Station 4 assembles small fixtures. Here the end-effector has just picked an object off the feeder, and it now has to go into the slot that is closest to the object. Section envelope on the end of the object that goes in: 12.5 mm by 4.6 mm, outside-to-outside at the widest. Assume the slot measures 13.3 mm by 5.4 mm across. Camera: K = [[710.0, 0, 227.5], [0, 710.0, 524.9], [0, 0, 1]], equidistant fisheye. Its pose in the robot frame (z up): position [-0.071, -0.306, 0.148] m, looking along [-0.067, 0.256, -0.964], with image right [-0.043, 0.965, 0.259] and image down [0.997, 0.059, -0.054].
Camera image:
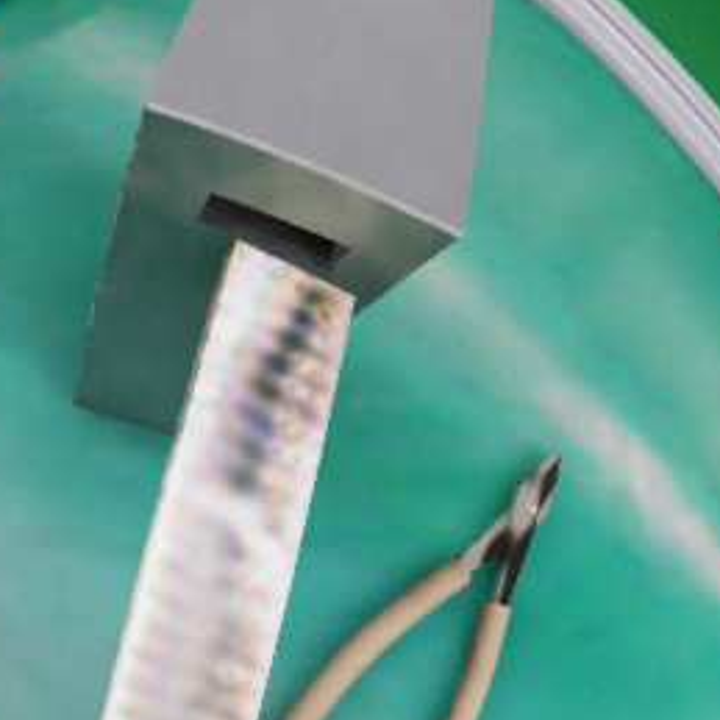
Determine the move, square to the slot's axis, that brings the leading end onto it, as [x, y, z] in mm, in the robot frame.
[-0.7, -3.0, 2.6]
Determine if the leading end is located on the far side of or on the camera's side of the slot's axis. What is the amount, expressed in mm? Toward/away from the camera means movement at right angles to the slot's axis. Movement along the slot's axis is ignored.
Far side, 3.2 mm
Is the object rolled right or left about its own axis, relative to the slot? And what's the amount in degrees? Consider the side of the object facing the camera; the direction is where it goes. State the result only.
0°
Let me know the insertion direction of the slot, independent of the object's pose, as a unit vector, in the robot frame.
[-0.97, 0.23, 0.00]
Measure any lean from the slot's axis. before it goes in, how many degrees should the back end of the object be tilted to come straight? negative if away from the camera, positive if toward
+4°
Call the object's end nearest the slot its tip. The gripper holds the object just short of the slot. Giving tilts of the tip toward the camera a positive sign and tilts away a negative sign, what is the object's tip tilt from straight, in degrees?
+4°
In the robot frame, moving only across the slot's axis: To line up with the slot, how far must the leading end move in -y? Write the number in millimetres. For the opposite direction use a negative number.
3.0
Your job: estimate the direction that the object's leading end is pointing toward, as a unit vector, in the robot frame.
[-0.98, 0.20, 0.07]
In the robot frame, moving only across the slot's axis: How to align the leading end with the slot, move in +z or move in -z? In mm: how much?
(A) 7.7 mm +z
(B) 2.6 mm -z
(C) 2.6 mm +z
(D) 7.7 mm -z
C
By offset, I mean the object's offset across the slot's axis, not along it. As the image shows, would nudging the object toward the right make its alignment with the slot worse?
Yes
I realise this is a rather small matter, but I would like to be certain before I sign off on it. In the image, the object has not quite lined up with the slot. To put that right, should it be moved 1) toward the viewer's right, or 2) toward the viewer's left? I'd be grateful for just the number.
2
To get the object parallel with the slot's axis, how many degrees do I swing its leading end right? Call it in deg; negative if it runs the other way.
1
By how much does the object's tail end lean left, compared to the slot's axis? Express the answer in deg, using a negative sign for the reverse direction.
-1
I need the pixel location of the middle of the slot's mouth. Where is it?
(273, 233)
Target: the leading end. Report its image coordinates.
(291, 269)
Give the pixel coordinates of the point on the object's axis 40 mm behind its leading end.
(180, 693)
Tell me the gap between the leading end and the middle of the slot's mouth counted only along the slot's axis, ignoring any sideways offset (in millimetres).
1.4 mm
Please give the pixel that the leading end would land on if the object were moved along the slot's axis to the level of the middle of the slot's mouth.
(294, 256)
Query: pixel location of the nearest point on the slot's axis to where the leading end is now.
(269, 245)
